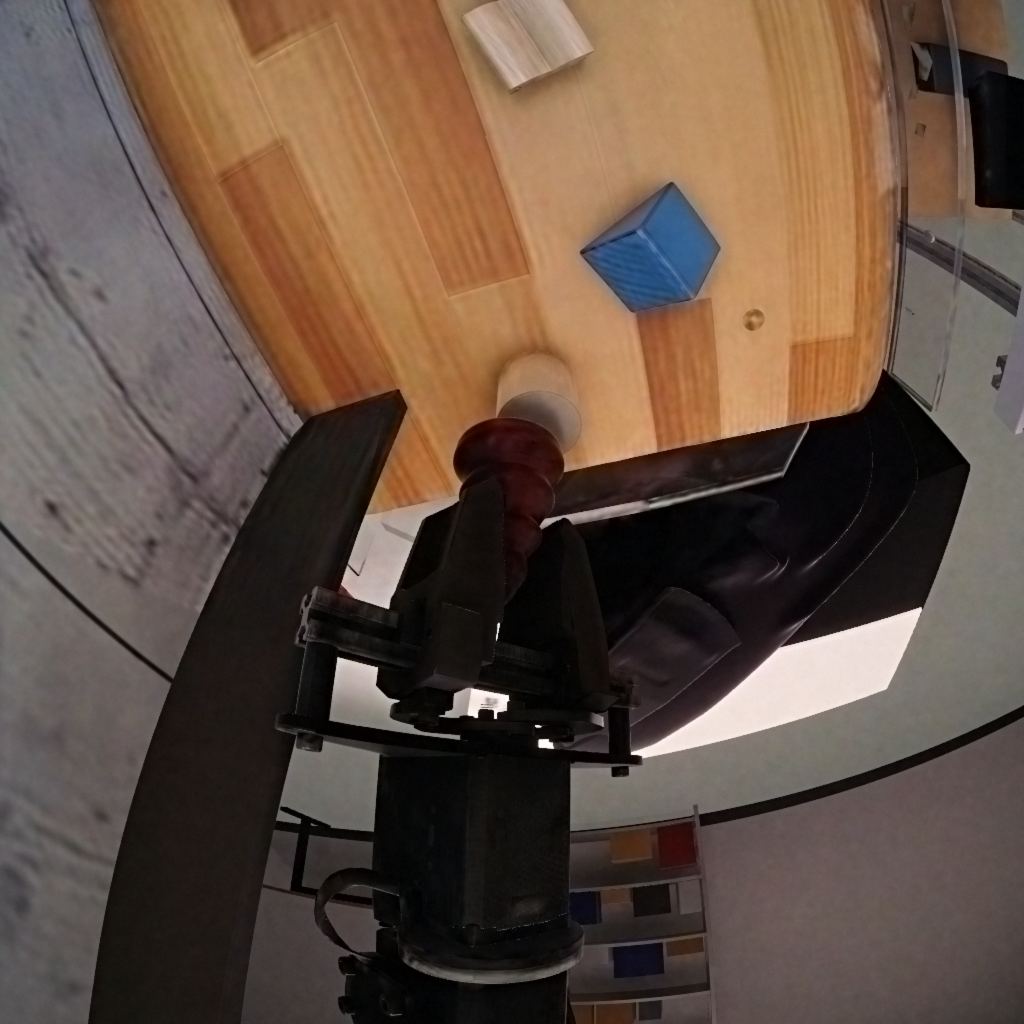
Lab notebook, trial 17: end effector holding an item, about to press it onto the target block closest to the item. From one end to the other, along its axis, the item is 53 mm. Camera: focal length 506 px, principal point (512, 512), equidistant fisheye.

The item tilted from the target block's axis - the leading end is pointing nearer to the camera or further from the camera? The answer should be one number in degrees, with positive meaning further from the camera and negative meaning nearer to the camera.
-15
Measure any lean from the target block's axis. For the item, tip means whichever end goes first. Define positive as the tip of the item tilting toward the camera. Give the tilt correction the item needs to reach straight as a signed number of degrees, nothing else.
-15
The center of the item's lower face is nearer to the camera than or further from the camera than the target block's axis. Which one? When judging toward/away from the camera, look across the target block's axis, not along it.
Nearer
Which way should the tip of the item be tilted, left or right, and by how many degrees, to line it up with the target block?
Left, 2 degrees
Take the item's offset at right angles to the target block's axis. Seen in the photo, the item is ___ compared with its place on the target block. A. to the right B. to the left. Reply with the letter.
B
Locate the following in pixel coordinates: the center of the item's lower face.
(509, 445)
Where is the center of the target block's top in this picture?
(538, 428)
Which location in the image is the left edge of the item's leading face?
(461, 445)
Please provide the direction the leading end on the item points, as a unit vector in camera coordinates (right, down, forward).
[0.04, -0.86, 0.51]
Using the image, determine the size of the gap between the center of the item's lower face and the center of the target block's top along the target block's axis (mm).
10.4 mm
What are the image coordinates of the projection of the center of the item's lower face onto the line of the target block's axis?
(539, 447)
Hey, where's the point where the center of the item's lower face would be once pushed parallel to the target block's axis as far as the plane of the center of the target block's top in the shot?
(510, 426)
